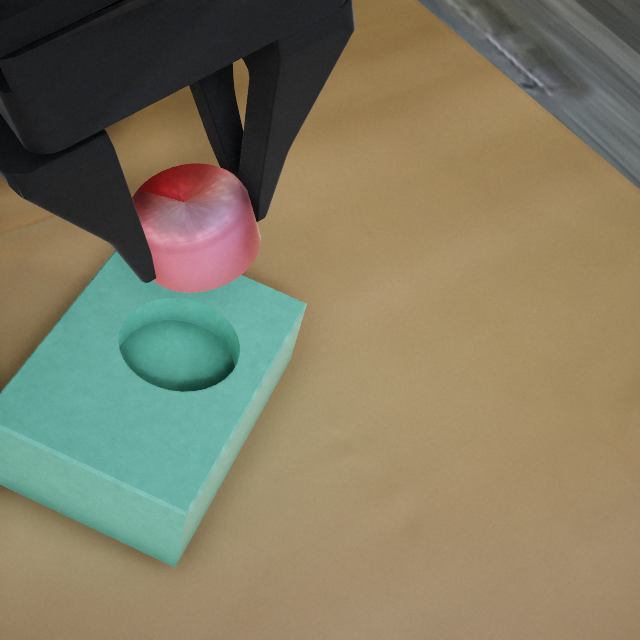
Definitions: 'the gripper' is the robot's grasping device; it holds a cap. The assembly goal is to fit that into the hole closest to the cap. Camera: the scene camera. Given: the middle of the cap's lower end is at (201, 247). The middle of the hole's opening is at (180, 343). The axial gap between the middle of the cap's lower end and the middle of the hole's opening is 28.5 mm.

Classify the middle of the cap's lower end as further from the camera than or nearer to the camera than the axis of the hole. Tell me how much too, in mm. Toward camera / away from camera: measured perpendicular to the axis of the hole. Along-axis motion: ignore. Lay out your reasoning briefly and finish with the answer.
Lower end at (201, 247), hole at (180, 343)
Gap along the axis ≈ 28.5 mm
Pushed straight in, it lands at (189, 315)
Its miss has a component of 28.9 px further from the camera
Scale that way ≈ 2.69 px/mm
Offset = 28.9 / 2.69 = 10.7 mm
Final answer: Further, 10.7 mm
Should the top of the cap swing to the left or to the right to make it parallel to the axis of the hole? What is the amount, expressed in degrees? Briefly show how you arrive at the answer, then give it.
Lower end at (201, 247)
10 mm back along its center line: (192, 221)
If it were straight, that would be at (205, 220)
The difference has a component of 13.4 px to the left
At about 3.87 px/mm, that's 13.4 / 3.87 = 3.5 mm
Its top leans asin(3.5 / 10) = 20° that way, so its lower end points to the right
Final answer: Right, 20°
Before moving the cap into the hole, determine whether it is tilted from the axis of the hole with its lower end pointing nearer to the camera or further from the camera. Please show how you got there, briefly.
Lower end at (201, 247)
10 mm back along its center line: (192, 221)
If it were straight, that would be at (205, 220)
The difference has a component of 1.2 px nearer to the camera
At about 2.67 px/mm, that's 1.2 / 2.67 = 0.4 mm
Its top leans asin(0.4 / 10) = 2° that way, so its lower end points further from the camera
Final answer: Further
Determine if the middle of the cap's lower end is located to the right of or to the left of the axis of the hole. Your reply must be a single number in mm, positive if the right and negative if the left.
1.4
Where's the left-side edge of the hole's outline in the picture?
(118, 333)
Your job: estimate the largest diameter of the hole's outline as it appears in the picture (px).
122 px
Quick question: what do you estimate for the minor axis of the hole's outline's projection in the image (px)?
92 px
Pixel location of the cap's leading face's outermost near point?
(194, 293)
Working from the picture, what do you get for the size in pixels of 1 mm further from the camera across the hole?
2.8
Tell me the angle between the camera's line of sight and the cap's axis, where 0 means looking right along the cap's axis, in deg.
46°
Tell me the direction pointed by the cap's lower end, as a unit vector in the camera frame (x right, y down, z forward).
[0.15, 0.62, 0.77]
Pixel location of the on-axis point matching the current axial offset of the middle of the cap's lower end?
(191, 275)
